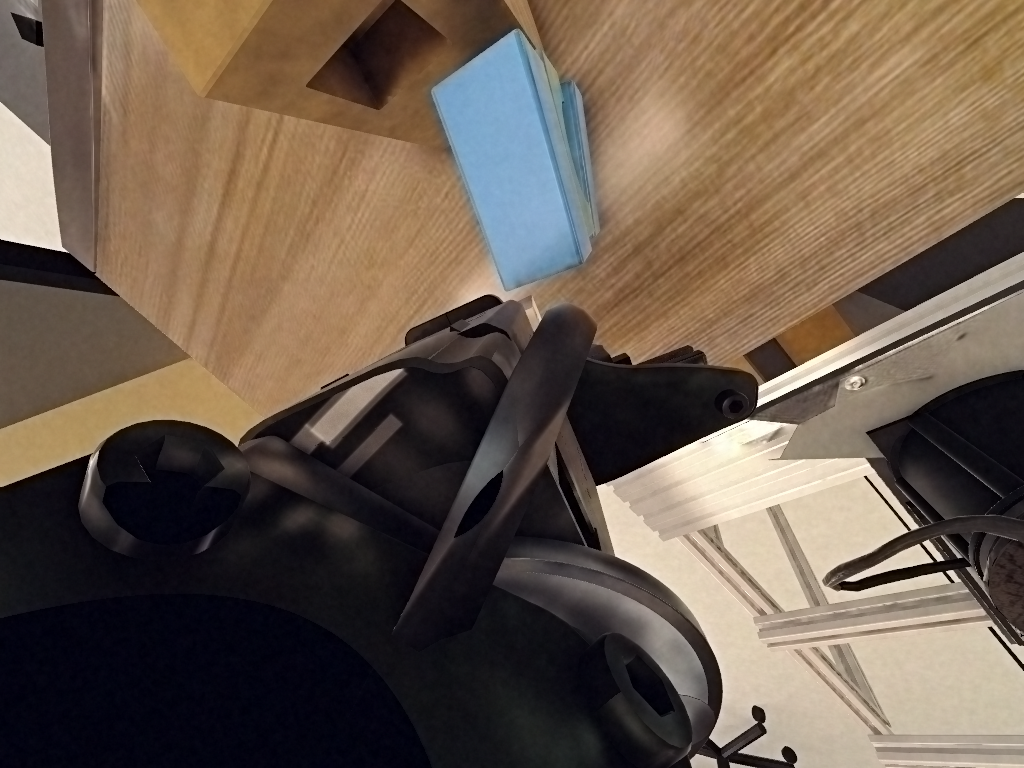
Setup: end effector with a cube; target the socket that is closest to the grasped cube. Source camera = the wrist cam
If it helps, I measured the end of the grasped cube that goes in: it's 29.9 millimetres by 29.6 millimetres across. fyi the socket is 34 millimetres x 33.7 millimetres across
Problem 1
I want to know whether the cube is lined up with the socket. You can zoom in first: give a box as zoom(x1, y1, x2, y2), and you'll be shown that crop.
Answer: zoom(80, 0, 680, 600)
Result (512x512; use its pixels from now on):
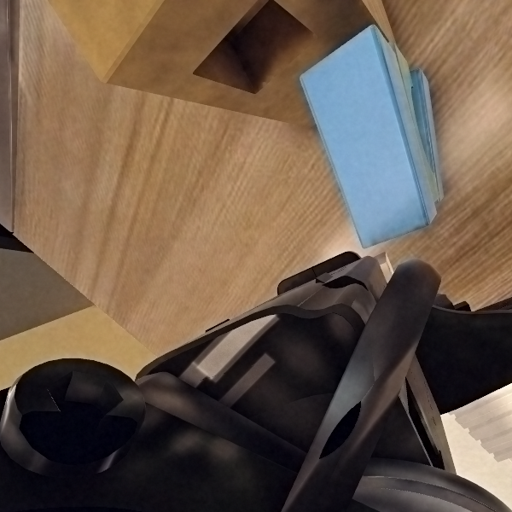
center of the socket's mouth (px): x=259, y=54
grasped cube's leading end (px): x=354, y=270
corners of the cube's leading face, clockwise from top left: x=330, y=277, x=385, y=251, x=386, y=261, x=318, y=293
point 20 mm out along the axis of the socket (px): x=288, y=117
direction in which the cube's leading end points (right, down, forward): [-0.43, -0.84, -0.33]
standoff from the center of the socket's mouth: 81 mm
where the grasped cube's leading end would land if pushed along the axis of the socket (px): x=250, y=54
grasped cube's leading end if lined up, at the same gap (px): x=360, y=267
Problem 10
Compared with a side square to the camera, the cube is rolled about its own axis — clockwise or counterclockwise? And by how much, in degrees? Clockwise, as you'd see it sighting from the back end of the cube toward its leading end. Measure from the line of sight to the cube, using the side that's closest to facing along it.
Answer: 9° counterclockwise
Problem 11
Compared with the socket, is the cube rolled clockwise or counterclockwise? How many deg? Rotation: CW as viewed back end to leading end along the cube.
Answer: 17° clockwise
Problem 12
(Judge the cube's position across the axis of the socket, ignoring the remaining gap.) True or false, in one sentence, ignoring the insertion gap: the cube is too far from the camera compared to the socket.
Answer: False, it is not too far from the camera.
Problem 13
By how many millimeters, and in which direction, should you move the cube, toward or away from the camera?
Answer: 2 mm away from the camera
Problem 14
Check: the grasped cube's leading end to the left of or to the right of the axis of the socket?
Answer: left
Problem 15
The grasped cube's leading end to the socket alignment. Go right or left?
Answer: right
